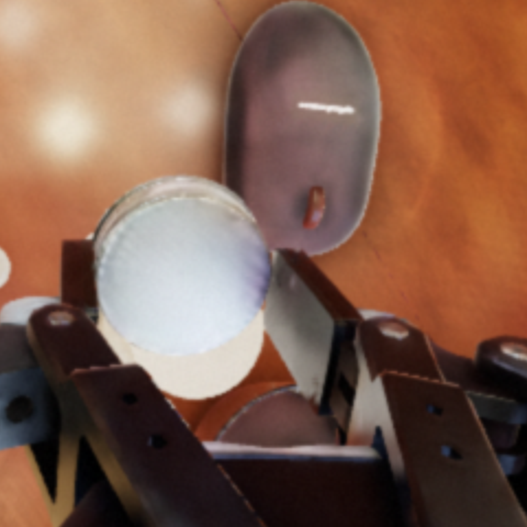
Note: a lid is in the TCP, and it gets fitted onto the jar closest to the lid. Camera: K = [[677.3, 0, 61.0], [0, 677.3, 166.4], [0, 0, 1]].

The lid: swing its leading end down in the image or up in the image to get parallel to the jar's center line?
Down
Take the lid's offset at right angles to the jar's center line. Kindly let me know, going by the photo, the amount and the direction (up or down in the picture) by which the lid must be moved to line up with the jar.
Down, 20.5 mm
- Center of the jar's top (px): (196, 328)
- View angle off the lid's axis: 27°
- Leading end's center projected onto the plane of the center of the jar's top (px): (162, 252)
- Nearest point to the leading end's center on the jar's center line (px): (211, 339)
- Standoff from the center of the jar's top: 13.6 mm
